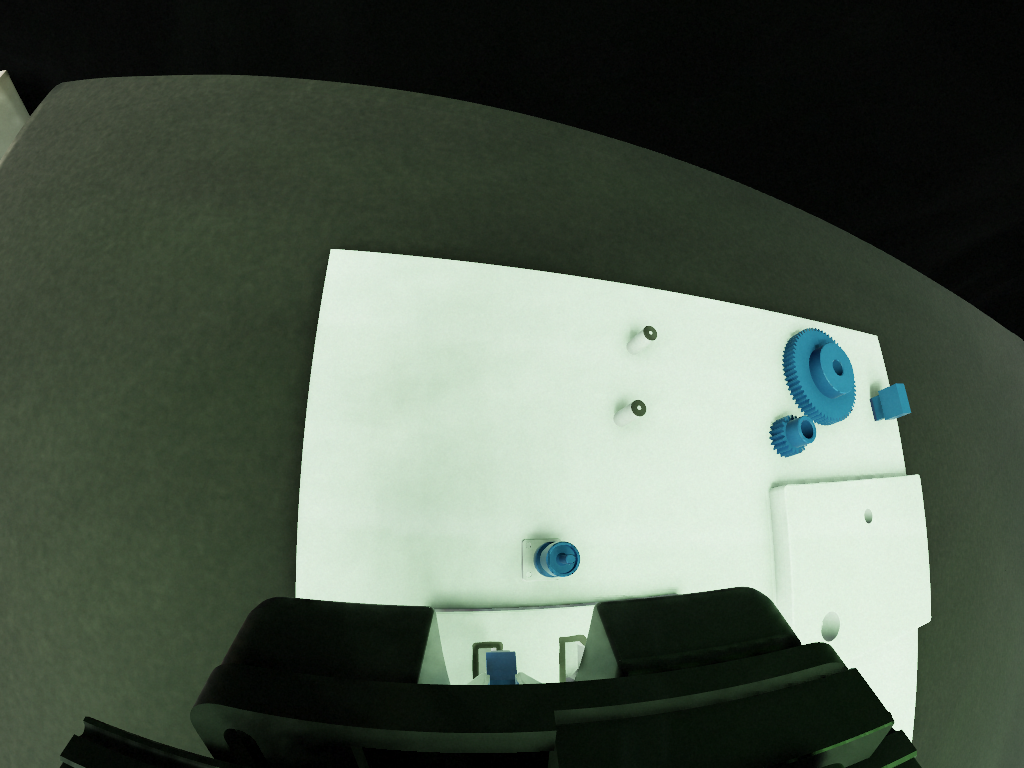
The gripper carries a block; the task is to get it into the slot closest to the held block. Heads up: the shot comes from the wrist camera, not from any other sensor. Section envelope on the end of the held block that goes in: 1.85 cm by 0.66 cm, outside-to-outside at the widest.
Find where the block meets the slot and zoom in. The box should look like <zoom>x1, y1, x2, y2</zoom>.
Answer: <zoom>460, 620, 570, 730</zoom>
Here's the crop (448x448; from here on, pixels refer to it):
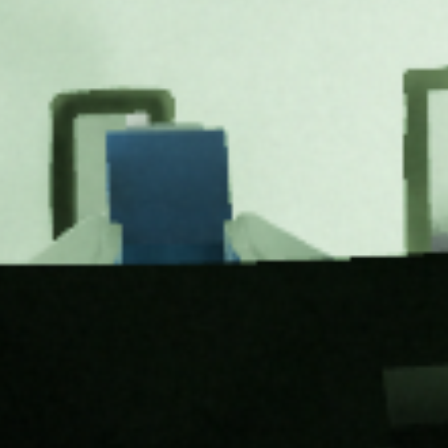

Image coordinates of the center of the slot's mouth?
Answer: (114, 208)

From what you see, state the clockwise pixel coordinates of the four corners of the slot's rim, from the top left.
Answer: (74, 115), (151, 112), (153, 298), (77, 303)

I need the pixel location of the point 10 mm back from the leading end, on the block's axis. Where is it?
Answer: (169, 253)

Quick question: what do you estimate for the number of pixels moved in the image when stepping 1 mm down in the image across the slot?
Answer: 9.6

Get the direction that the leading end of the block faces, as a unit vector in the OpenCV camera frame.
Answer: [-0.04, 0.33, 0.94]

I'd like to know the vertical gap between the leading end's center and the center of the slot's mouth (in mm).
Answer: 24.1 mm

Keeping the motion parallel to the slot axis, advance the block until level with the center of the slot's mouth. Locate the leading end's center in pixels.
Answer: (108, 171)

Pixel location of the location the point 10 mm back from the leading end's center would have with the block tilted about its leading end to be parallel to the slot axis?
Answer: (196, 251)

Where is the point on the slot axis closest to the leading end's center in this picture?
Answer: (173, 266)

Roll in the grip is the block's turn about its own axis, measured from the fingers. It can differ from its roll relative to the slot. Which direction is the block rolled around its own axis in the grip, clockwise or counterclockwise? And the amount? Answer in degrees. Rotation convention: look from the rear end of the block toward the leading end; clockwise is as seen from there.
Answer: counterclockwise, 1 degree

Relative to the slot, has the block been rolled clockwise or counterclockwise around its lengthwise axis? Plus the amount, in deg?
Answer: counterclockwise, 1 degree

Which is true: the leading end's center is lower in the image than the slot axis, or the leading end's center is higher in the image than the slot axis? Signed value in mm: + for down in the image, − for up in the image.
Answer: -3.8

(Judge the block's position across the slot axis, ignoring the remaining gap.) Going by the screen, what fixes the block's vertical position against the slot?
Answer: Bring it lower

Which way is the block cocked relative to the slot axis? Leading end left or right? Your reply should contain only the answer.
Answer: right

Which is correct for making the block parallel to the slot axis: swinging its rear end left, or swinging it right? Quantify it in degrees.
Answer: right, 12 degrees
